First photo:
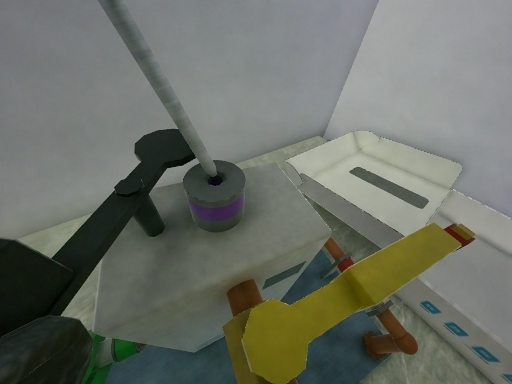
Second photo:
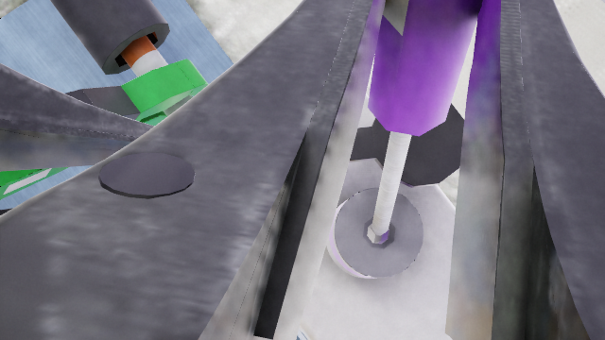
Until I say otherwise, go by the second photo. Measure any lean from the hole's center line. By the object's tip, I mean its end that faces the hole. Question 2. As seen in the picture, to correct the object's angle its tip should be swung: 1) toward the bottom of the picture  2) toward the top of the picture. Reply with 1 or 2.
2

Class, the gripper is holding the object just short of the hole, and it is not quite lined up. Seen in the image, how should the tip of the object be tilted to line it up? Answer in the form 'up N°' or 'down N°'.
up 20.1°

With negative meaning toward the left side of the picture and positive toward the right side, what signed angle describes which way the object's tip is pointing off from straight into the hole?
+4.5°

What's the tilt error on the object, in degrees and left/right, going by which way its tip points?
4.5° right

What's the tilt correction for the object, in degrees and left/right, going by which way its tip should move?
4.5° left
